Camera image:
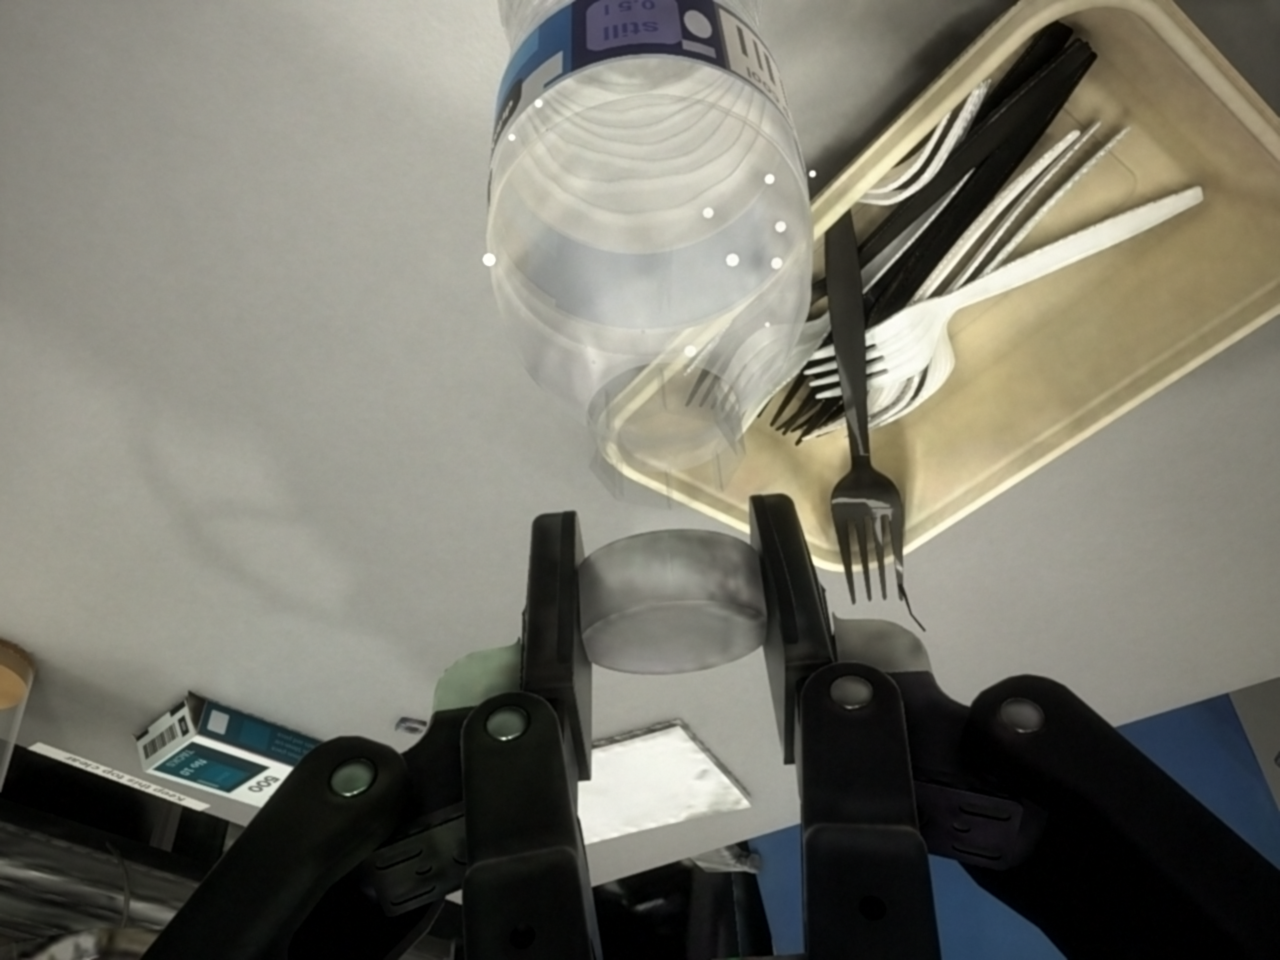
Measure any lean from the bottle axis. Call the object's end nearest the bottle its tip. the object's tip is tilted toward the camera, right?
yes

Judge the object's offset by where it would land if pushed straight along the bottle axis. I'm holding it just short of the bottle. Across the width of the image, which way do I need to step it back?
To the right.

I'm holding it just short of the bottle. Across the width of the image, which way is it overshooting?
To the left.

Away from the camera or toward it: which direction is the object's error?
Away from the camera.

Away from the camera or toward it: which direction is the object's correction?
Toward the camera.
